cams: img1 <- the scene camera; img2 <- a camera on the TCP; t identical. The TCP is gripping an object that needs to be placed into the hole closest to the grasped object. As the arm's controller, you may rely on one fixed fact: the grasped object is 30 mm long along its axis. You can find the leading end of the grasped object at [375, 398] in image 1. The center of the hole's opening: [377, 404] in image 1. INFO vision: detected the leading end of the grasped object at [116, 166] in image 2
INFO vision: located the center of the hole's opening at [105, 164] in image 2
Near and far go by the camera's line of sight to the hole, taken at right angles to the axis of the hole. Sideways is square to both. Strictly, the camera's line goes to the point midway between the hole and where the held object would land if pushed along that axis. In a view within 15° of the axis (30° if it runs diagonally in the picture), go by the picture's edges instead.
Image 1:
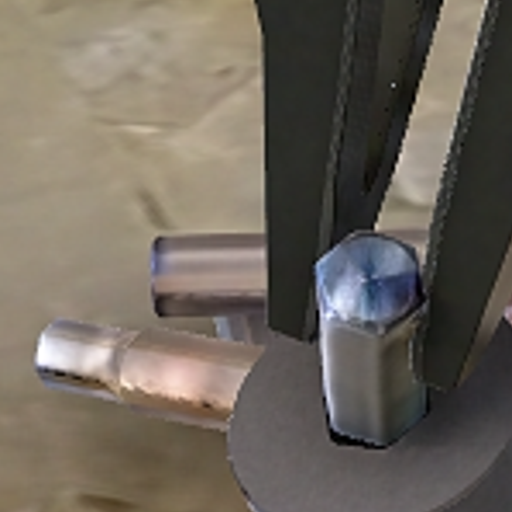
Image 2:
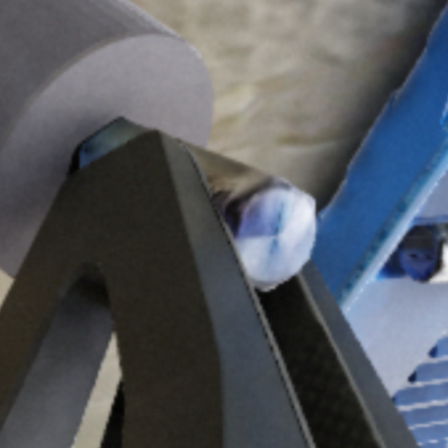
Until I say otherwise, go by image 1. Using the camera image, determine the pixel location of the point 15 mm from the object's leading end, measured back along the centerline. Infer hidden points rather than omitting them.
[372, 340]

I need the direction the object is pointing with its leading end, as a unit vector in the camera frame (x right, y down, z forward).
[-0.05, 0.38, 0.92]

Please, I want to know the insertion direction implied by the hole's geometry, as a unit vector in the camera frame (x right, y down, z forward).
[0.24, 0.61, 0.75]

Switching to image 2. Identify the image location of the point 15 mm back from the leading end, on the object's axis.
[189, 198]

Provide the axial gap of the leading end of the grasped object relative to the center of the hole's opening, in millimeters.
1.9

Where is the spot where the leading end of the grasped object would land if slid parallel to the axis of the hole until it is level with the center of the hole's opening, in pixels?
[106, 157]

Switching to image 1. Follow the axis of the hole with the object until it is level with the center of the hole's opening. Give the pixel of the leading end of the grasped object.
[380, 410]

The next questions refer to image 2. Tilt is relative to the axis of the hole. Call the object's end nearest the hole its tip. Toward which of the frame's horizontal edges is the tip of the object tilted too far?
Toward the bottom edge

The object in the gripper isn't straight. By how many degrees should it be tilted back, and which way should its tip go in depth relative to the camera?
22°, tip toward the camera

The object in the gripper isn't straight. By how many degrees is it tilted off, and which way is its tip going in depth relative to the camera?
22°, tip away from the camera

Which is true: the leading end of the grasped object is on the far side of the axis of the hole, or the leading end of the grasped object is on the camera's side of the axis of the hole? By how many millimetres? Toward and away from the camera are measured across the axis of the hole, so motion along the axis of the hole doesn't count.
0.7 mm to the camera's side

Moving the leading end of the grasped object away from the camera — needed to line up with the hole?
yes

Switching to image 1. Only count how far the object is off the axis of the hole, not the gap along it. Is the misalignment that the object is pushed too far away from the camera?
No

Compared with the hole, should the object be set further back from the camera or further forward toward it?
Further back
